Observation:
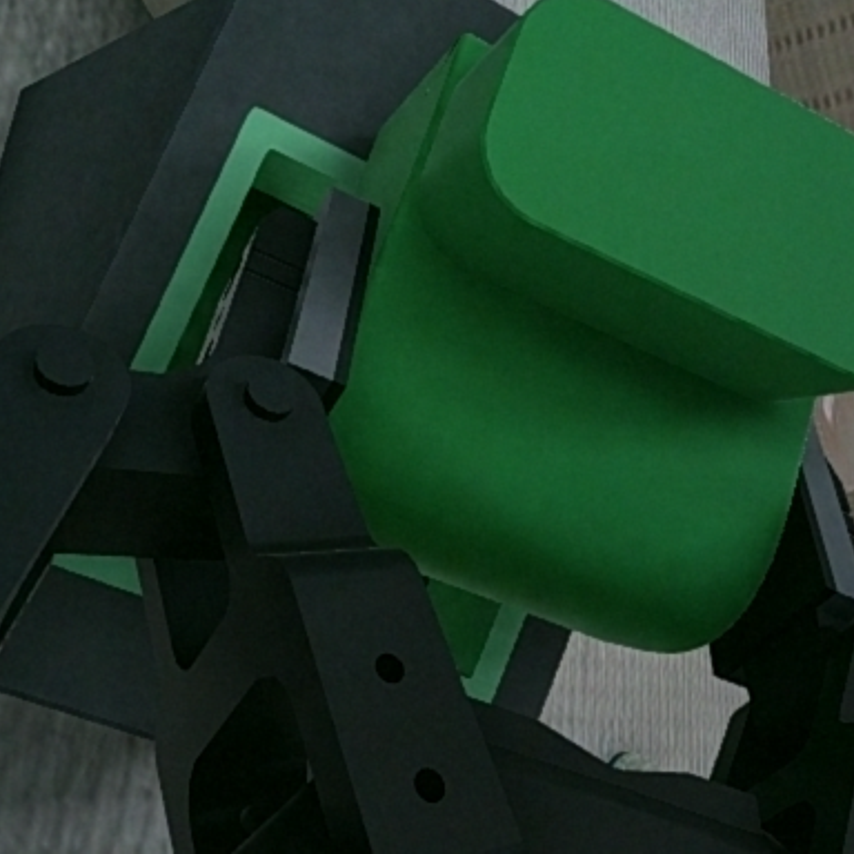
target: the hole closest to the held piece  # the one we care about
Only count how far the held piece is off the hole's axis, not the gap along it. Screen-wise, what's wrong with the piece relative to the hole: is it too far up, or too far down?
It's too far up on the screen.
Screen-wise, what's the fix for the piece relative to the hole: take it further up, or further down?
Take it further down on the screen.
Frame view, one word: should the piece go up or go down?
down
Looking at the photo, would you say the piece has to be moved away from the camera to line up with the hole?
No
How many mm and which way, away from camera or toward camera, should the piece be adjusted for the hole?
16.7 mm toward the camera.
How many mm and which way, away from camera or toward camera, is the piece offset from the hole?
16.7 mm away from the camera.
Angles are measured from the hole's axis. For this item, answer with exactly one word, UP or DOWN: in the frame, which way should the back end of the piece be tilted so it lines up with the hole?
DOWN
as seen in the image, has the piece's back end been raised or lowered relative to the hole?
it's been raised.
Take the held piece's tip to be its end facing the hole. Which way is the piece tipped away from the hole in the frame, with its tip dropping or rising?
dropping
